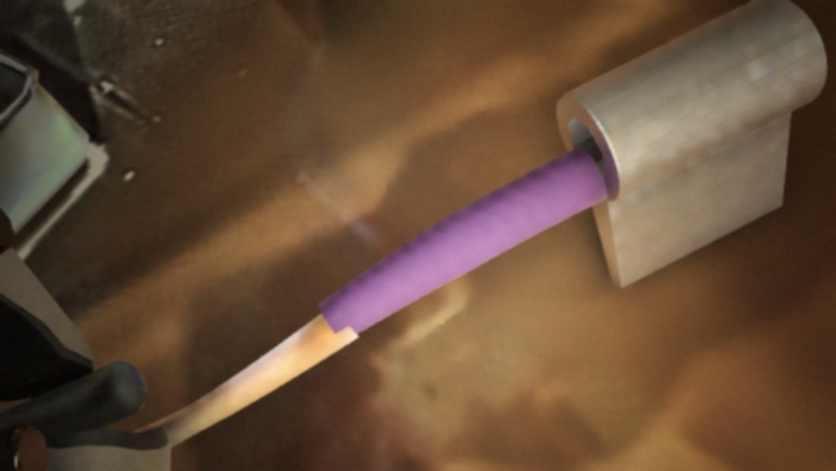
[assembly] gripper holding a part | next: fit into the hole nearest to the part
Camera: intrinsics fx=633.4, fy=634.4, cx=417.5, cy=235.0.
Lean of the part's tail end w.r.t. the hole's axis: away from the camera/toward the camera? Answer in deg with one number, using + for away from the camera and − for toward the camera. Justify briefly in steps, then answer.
If it were straight, the part would be seen about 72° from end-on
It's seen about 72° from end-on
Its tail end leans 72 - 72 = 0°
Answer: 0
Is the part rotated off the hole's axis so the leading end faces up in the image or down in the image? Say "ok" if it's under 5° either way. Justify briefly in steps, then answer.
Leading end at (591, 173)
50 mm back along its center line: (381, 282)
If it were straight, that would be at (380, 280)
The difference has a component of 2.4 px down in the image
At about 4.79 px/mm, that's 2.4 / 4.79 = 0.5 mm
Its tail end leans asin(0.5 / 50) = 1° that way, so its leading end points up in the image
Answer: ok
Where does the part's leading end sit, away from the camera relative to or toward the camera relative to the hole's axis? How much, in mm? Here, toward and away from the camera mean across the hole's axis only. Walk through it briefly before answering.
Leading end at (591, 173), hole at (586, 149)
Gap along the axis ≈ 0.7 mm
Pushed straight in, it lands at (593, 172)
Its miss has a component of 3.6 px away from the camera
Scale that way ≈ 1.6 px/mm
Offset = 3.6 / 1.6 = 2.2 mm
Answer: Away, 2.2 mm
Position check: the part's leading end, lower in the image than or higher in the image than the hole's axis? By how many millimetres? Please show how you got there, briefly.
Leading end at (591, 173), hole at (586, 149)
Gap along the axis ≈ 0.7 mm
Pushed straight in, it lands at (593, 172)
Its miss has a component of 23.7 px down in the image
Scale that way ≈ 4.76 px/mm
Offset = 23.7 / 4.76 = 5.0 mm
Answer: Lower, 5.0 mm
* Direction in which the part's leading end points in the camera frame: [0.89, -0.46, 0.03]
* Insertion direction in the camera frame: [0.89, -0.45, 0.04]
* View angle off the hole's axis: 71°
